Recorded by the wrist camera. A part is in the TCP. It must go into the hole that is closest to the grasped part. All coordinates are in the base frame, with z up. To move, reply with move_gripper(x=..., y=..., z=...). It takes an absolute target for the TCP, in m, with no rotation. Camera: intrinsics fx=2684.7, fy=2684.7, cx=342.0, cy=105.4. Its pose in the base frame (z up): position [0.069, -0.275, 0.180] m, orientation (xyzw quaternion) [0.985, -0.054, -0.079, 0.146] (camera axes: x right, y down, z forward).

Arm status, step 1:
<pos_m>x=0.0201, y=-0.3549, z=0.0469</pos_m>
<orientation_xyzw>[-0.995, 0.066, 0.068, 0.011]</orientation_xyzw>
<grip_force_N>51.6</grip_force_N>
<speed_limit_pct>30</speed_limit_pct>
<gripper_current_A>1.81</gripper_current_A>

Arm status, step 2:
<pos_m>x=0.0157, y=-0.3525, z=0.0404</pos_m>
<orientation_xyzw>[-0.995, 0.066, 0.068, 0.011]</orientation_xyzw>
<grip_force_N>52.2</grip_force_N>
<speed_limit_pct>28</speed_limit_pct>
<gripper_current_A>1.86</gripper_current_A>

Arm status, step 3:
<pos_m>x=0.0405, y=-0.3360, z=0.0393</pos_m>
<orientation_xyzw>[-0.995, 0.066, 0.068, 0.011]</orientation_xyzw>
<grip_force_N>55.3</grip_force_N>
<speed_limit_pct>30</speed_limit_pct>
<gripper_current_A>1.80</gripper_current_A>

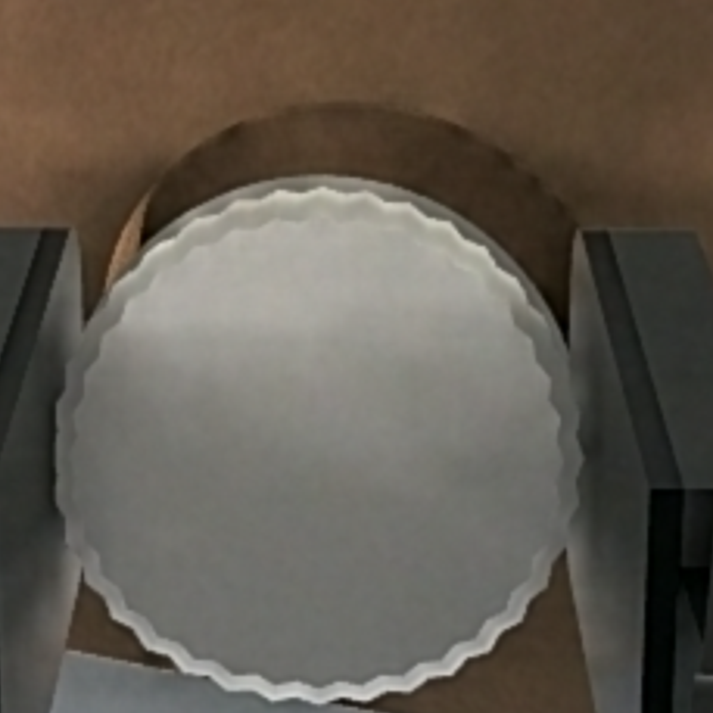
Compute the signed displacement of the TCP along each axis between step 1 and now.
x=0.0204, y=0.0189, z=-0.0076
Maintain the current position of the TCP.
move_gripper(x=0.0405, y=-0.3360, z=0.0393)
